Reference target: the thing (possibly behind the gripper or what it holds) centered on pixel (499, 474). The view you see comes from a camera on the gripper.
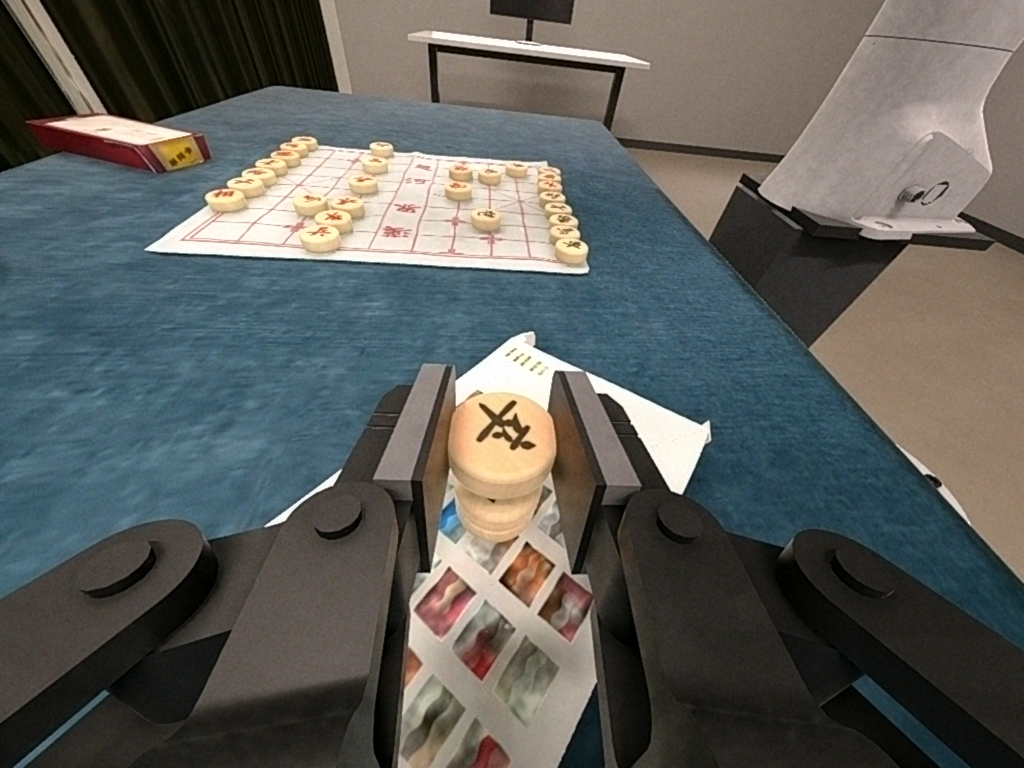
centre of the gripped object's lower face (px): (500,453)
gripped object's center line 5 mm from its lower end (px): (501,441)
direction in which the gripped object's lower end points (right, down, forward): [-0.08, 0.72, 0.69]
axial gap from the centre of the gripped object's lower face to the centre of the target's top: 15.8 mm
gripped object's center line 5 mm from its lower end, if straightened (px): (502,442)
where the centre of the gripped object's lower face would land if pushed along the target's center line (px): (497,483)
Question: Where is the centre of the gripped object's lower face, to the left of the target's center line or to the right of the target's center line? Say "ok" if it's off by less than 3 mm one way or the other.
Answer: ok
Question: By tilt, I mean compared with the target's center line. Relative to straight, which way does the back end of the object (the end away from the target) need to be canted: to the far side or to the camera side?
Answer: Camera side
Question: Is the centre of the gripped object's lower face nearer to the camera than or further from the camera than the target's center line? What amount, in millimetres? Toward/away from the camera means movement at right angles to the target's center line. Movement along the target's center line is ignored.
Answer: 2.8 mm nearer
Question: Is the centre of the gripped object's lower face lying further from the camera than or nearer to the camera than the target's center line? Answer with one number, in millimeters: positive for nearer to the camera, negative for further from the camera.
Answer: 2.8
